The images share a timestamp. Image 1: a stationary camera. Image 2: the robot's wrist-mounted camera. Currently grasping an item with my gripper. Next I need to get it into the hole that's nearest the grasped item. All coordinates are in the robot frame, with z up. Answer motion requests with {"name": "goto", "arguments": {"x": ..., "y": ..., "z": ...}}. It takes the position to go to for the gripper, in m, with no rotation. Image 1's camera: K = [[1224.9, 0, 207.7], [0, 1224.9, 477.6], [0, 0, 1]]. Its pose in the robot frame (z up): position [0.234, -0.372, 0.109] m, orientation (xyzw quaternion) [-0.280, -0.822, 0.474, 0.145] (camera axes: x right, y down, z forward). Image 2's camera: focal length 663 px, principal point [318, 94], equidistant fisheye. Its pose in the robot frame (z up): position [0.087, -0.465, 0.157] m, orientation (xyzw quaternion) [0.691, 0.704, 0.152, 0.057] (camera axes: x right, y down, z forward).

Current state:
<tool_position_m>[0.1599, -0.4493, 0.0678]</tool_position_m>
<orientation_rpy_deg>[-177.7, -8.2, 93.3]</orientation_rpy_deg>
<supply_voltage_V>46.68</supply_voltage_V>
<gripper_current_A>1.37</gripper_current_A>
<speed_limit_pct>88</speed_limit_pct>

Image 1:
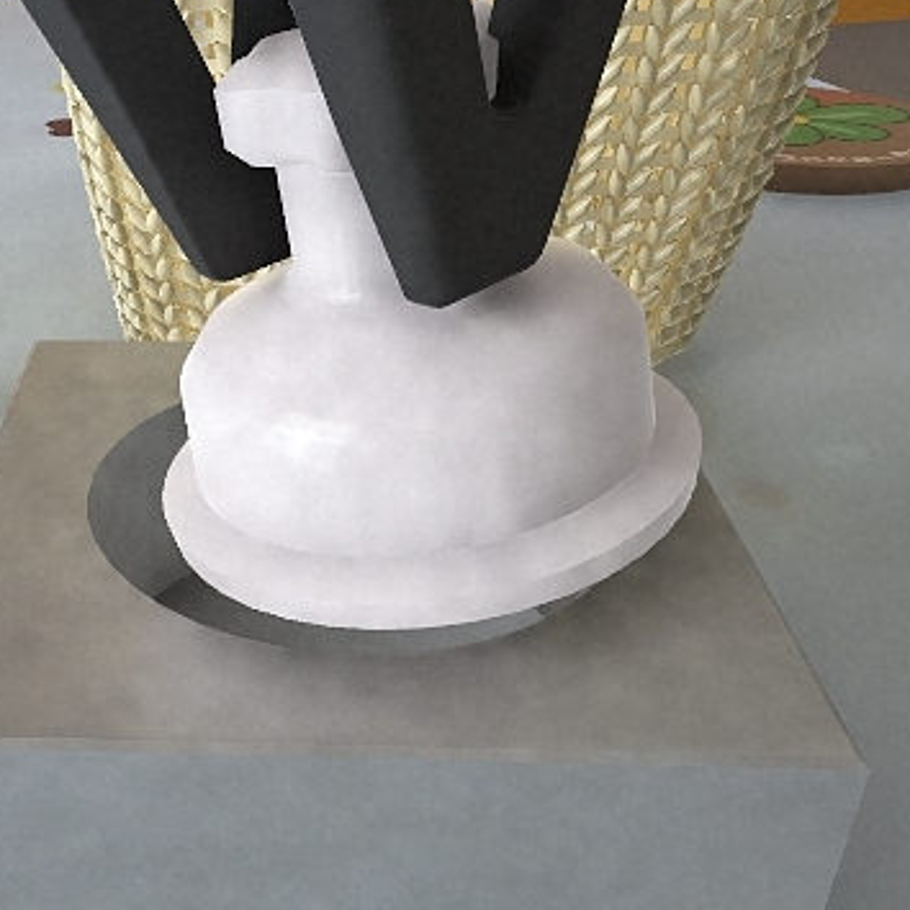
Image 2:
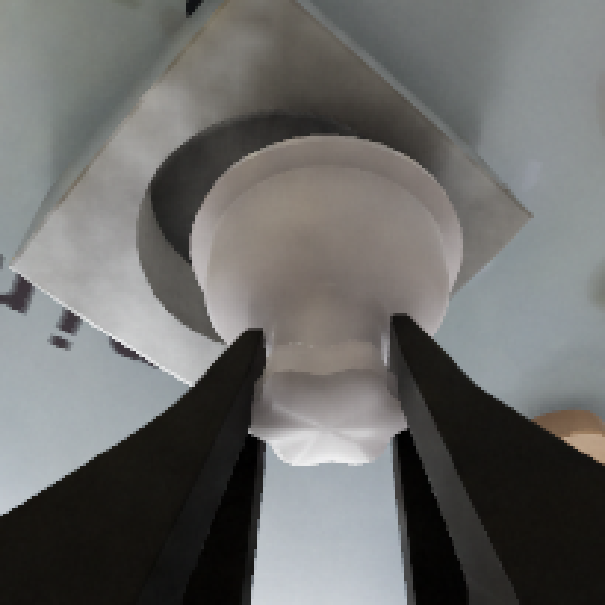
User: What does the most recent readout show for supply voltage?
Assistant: 46.68 V
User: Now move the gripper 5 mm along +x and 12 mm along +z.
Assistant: {"name": "goto", "arguments": {"x": 0.1649, "y": -0.4493, "z": 0.0798}}
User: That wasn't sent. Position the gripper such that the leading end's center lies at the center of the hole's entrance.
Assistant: {"name": "goto", "arguments": {"x": 0.1611, "y": -0.4587, "z": 0.0620}}
